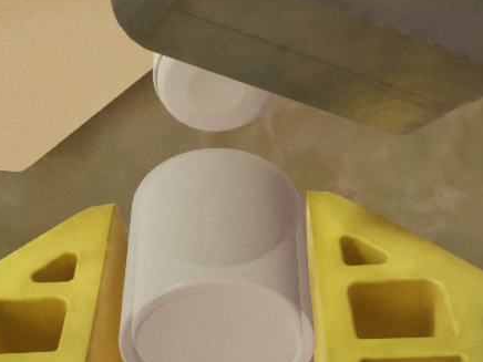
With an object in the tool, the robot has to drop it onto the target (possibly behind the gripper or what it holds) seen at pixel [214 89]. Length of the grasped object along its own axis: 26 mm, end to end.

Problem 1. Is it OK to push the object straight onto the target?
No. Move the object 1.6 mm to the far side. Then slide it straight on.
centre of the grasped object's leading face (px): (216, 212)
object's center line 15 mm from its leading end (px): (216, 285)
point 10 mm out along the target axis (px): (214, 124)
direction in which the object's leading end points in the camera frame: [0.01, -0.69, 0.72]
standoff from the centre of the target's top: 33.7 mm
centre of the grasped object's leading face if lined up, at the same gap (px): (213, 219)
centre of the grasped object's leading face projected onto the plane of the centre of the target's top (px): (217, 82)
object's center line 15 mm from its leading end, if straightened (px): (216, 284)
